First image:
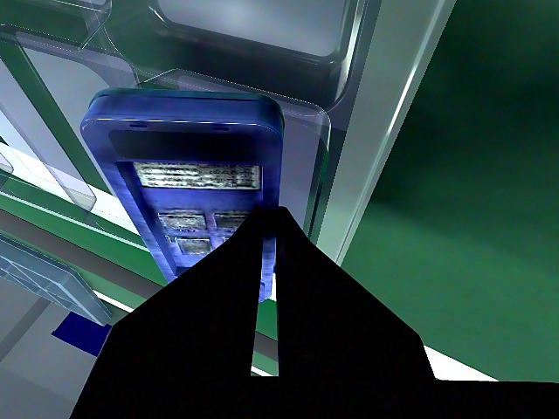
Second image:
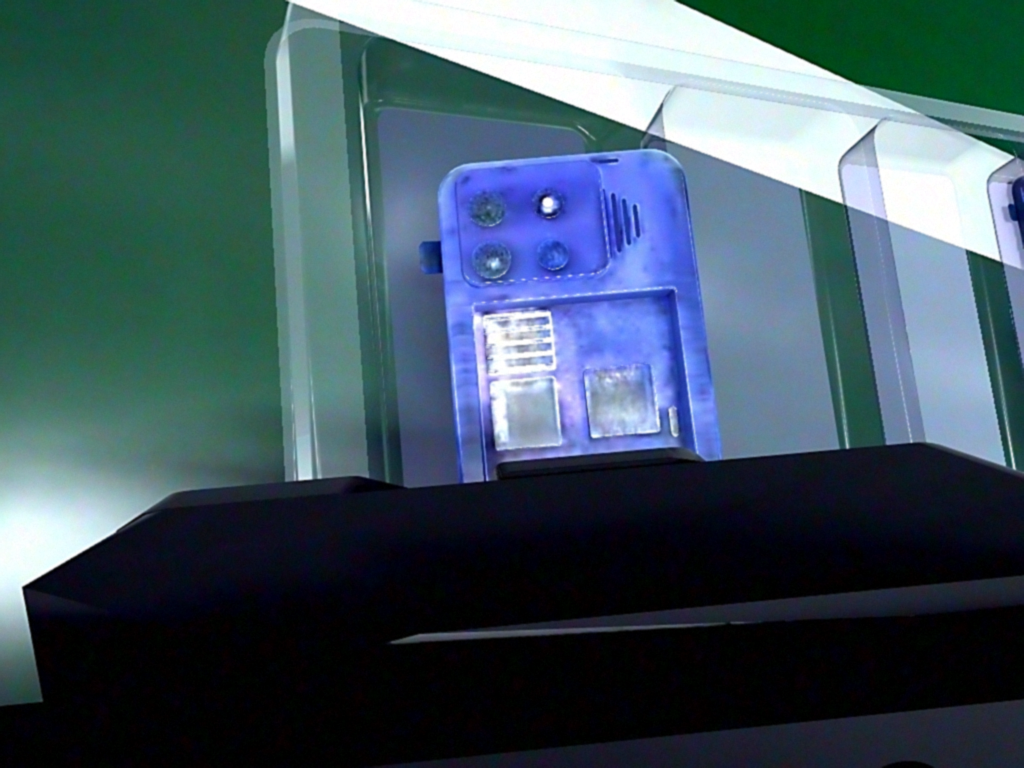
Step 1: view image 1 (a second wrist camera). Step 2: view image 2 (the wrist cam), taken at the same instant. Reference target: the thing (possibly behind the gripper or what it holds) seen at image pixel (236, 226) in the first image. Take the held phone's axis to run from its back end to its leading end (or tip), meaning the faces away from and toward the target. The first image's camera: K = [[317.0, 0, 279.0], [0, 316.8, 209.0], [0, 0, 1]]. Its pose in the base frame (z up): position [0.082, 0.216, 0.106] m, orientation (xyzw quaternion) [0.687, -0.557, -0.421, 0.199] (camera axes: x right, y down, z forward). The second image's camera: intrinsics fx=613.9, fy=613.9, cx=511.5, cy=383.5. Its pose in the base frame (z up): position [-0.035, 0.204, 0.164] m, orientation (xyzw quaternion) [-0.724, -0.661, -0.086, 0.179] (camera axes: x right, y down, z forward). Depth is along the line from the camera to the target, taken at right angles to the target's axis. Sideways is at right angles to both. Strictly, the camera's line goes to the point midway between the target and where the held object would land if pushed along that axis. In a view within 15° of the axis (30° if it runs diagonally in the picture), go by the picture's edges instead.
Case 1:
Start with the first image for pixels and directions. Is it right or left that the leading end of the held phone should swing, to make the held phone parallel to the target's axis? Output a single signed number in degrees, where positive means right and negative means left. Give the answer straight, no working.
20

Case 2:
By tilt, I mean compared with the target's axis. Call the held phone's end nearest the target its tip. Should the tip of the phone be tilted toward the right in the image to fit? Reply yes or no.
yes

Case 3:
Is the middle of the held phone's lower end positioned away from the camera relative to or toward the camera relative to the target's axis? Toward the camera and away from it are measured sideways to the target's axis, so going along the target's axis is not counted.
Toward

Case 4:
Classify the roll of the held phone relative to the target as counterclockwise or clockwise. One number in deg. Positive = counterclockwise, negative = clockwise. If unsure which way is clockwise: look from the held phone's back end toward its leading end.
-1

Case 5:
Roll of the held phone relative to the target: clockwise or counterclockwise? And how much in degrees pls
1 deg clockwise
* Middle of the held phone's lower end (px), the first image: (219, 218)
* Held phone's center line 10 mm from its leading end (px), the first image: (217, 238)
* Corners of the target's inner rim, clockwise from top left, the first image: (120, 74), (334, 133), (295, 304), (194, 265)
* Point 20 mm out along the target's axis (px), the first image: (219, 256)
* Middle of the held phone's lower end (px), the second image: (571, 452)
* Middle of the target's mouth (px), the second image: (537, 333)
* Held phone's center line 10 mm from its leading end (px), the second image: (575, 452)
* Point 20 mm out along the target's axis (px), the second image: (572, 313)
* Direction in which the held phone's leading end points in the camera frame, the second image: [0.00, 0.13, 0.99]
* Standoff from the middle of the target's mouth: 17 mm
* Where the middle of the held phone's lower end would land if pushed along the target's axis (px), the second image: (540, 455)
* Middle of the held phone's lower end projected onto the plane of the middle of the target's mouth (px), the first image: (236, 191)

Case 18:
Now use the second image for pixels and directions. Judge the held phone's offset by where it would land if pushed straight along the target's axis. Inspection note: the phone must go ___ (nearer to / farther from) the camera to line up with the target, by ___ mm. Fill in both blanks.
Farther from, 10 mm

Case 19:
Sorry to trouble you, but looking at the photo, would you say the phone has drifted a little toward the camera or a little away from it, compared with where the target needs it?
toward

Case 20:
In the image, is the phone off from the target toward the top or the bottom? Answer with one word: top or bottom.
bottom

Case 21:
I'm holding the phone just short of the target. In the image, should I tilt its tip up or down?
Up

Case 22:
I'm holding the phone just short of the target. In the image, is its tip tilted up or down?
Down
